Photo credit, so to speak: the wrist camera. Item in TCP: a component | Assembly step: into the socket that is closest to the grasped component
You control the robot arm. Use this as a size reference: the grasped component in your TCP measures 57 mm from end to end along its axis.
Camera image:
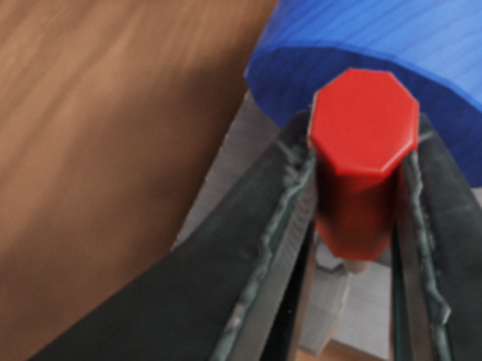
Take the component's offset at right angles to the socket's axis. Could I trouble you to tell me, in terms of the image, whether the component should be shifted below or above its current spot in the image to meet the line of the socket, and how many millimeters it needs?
Above, 4.3 mm
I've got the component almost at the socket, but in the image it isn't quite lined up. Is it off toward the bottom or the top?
bottom
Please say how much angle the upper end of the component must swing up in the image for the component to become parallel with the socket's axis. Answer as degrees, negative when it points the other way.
-6
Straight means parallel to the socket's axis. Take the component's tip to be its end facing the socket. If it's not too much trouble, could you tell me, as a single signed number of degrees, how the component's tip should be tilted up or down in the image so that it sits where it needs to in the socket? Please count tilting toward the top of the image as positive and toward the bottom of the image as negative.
+6°
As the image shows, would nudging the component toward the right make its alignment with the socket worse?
Yes
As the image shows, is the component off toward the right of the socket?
Yes
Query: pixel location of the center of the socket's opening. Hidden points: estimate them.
[331, 245]
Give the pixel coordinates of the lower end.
[355, 267]
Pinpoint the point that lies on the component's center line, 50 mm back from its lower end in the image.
[363, 140]
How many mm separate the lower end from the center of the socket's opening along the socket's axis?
Can't tell exactly when looking along the axis: about 0 to 9 mm. A look from the side would help.
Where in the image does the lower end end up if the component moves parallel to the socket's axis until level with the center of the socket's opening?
[355, 271]
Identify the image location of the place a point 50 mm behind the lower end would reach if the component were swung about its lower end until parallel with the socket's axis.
[361, 177]
